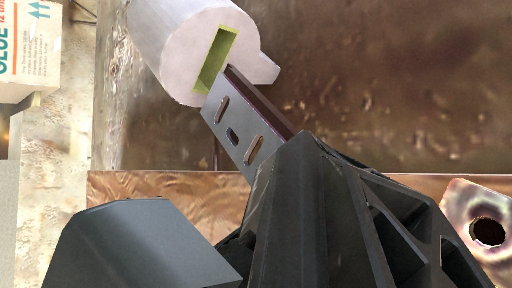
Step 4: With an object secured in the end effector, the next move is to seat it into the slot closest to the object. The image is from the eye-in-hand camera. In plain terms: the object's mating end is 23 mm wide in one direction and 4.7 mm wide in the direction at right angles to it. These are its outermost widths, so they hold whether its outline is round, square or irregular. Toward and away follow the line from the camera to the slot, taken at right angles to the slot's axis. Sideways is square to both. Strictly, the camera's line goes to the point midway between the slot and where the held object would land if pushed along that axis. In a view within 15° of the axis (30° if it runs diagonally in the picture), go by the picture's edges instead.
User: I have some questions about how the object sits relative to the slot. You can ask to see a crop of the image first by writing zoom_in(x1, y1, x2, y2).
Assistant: zoom_in(120, 0, 360, 240)
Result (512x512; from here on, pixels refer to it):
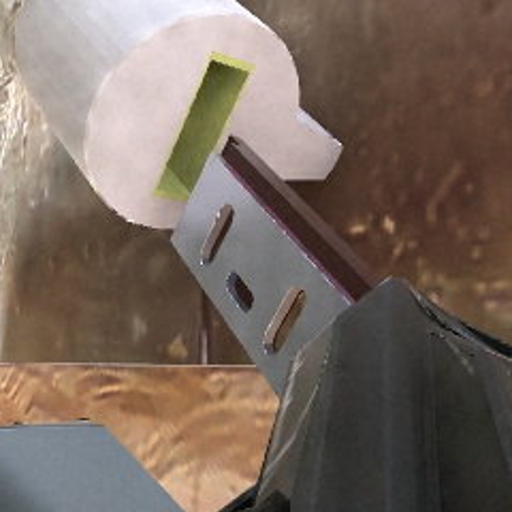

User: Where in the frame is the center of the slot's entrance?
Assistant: (200, 132)

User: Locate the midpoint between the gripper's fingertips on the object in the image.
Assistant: (372, 393)

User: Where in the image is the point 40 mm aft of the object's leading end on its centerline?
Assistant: (309, 317)

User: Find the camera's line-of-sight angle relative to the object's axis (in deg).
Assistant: 37 degrees

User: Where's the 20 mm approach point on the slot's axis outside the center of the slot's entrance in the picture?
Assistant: (253, 188)

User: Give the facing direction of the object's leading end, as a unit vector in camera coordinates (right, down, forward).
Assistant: [-0.47, -0.58, 0.67]

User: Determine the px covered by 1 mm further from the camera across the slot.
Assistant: 4.1

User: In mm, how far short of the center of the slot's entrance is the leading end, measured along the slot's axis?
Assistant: 10.4 mm

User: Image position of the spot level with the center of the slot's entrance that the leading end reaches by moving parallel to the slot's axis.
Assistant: (179, 161)

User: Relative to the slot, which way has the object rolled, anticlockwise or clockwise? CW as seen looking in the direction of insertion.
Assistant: Clockwise

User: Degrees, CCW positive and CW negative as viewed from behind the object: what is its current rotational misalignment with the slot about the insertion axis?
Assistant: -2°

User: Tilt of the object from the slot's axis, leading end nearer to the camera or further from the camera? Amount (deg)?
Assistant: Further, 8 degrees

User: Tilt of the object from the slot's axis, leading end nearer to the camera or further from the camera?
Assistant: Further

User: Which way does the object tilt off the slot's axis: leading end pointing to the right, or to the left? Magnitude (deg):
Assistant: 0 degrees

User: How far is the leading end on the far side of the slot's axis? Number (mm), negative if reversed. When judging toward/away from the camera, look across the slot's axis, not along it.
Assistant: 1.7

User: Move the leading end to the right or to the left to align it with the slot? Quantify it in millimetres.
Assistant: Right, 6.8 mm

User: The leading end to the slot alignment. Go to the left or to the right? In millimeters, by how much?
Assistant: Right, 6.8 mm
